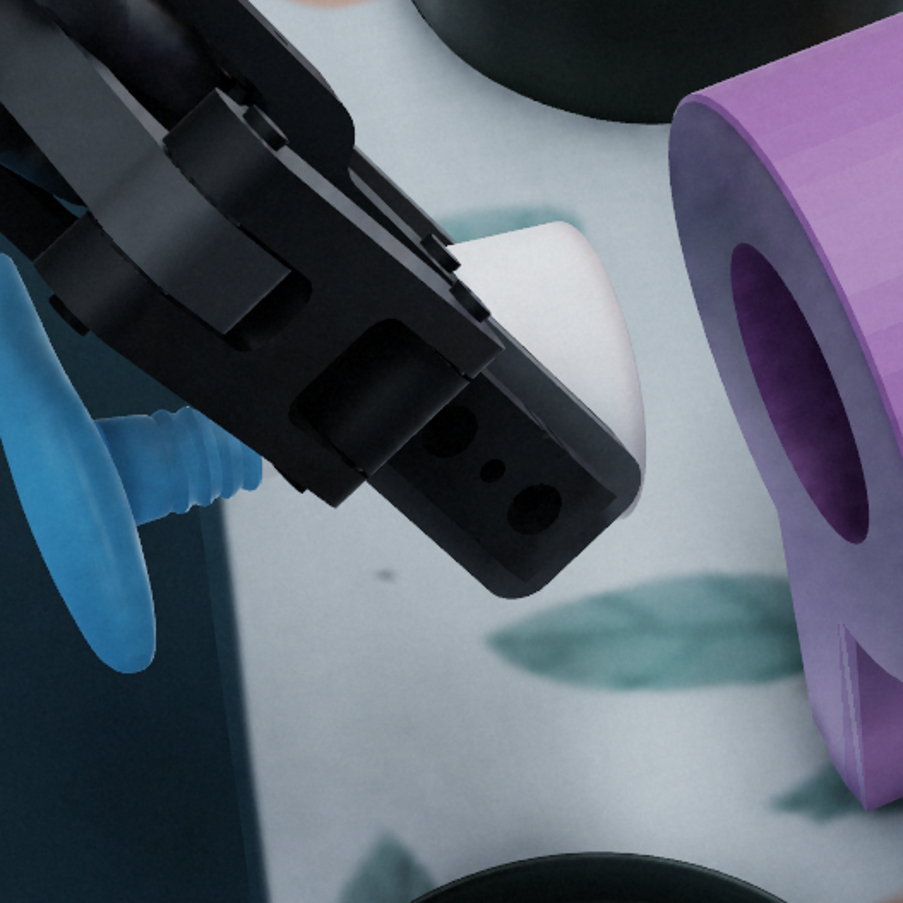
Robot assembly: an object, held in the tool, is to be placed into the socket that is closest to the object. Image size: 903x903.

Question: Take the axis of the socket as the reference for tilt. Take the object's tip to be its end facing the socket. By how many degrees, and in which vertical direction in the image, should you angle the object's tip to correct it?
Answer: 9° up
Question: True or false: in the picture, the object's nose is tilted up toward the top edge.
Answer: False
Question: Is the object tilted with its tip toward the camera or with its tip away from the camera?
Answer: It's tilted 7° with its tip away from the camera.
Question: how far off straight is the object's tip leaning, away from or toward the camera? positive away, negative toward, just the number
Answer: +7°
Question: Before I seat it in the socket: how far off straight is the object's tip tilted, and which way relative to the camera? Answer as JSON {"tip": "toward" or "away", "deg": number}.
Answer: {"tip": "away", "deg": 7}
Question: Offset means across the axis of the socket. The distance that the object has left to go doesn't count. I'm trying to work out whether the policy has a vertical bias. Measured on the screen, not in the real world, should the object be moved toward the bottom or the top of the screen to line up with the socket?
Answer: Bottom
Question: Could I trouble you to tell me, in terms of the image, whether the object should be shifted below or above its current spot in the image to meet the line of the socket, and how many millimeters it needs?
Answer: Below, 11 mm
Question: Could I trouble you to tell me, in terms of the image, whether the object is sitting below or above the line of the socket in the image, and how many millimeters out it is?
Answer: Above, 11 mm
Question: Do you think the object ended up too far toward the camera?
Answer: No
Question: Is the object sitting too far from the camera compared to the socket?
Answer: Yes
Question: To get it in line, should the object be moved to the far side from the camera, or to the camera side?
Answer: To the camera side, 3 mm.
